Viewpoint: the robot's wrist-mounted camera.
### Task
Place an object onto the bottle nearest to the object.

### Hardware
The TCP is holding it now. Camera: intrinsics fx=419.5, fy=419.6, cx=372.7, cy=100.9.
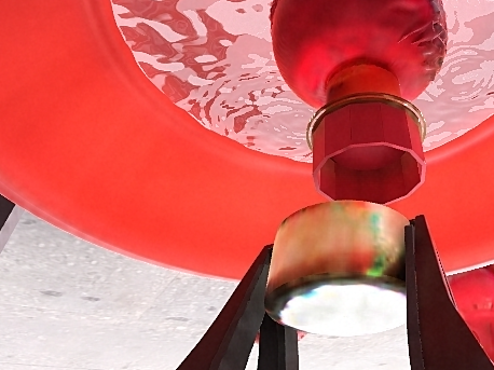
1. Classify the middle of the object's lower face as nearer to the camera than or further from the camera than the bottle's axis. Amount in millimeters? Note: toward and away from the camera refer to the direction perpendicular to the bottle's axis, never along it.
Further, 6.4 mm
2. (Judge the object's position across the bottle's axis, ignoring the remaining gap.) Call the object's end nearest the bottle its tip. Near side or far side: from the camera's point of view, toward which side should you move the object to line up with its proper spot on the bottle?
Near side
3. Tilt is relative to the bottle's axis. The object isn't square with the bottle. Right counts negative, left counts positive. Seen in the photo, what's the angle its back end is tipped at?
2°
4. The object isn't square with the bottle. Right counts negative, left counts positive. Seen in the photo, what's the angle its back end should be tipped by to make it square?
-2°
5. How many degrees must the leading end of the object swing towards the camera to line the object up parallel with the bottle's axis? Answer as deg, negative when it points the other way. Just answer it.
3
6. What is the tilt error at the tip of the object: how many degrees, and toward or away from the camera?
3° away from the camera
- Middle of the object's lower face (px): (345, 238)
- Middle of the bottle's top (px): (369, 178)
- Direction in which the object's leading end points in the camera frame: [-0.05, -0.68, 0.73]
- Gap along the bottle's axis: 18.5 mm
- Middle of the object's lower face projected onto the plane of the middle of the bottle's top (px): (344, 190)
